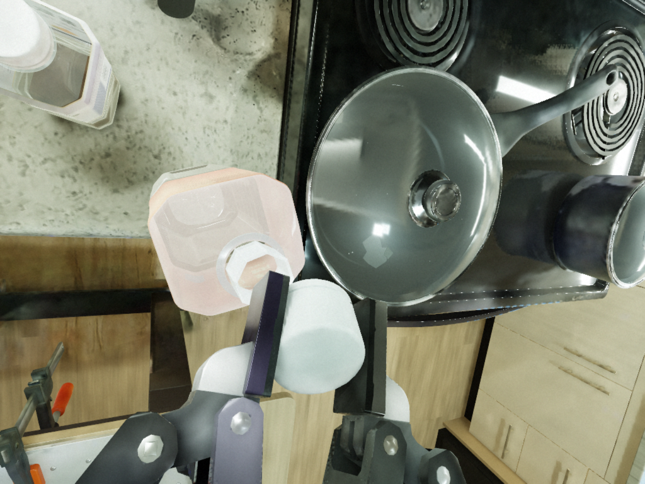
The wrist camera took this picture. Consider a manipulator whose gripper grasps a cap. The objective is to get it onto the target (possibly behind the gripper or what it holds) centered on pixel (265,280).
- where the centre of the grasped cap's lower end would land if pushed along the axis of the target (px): [282, 286]

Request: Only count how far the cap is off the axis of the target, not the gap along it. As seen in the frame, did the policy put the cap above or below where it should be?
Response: Below

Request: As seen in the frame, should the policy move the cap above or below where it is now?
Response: Above
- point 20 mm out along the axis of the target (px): [280, 297]

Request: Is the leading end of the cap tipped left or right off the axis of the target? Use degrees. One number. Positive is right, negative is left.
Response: +15
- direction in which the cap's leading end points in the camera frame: [-0.15, -0.46, 0.87]
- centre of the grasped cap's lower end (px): [309, 314]
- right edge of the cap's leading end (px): [352, 313]

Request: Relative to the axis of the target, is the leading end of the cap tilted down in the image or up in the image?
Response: up

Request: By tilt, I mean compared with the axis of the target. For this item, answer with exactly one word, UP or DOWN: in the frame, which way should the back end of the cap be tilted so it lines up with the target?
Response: UP
